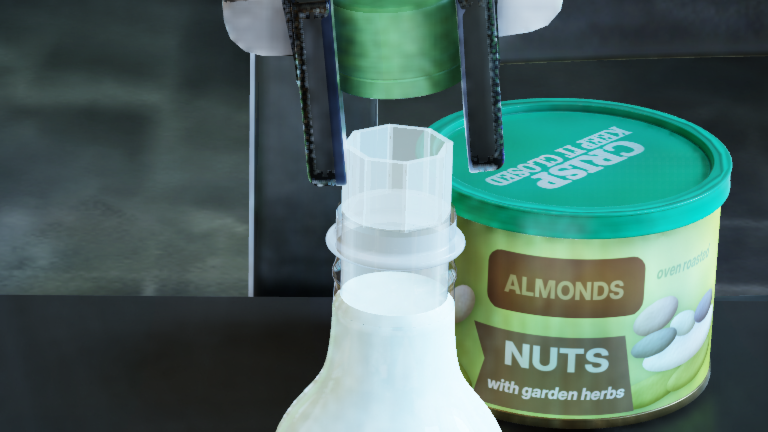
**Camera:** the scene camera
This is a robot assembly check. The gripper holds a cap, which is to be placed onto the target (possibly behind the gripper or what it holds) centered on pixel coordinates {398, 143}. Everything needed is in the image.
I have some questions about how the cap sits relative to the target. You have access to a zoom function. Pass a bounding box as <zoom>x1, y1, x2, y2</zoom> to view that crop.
<zoom>290, 0, 540, 250</zoom>
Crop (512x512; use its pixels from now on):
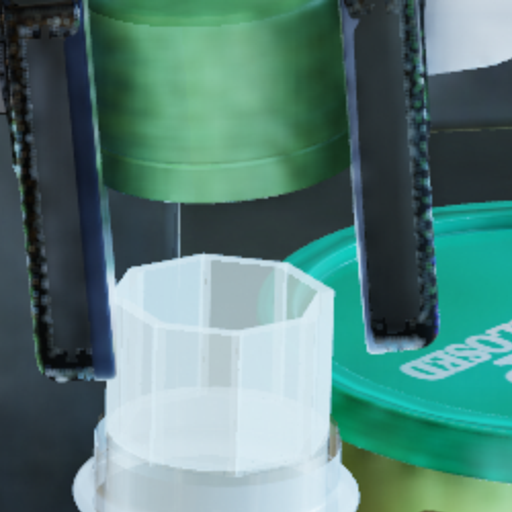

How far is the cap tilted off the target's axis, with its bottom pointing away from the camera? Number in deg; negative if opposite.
1

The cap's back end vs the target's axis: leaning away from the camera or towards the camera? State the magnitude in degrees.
Towards, 1°

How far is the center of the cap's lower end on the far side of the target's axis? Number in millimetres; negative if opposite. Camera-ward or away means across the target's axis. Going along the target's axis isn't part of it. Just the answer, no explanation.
3.9

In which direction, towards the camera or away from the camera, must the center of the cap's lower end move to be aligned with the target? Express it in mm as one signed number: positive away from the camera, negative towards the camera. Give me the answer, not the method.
-3.9

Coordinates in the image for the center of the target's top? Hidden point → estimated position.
(221,294)

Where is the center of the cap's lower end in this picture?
(224,151)

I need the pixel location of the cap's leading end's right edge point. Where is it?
(366,142)

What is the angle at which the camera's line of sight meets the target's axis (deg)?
69°

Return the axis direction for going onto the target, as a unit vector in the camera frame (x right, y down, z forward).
[-0.02, 0.92, 0.39]

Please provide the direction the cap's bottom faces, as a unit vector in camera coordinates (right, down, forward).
[0.07, 0.91, 0.40]

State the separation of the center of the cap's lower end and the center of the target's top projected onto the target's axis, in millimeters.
12.5 mm

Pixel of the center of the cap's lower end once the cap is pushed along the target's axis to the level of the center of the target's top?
(220,278)

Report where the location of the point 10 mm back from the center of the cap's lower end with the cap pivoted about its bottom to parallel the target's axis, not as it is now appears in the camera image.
(227,47)

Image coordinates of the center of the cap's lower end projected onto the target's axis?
(225,165)
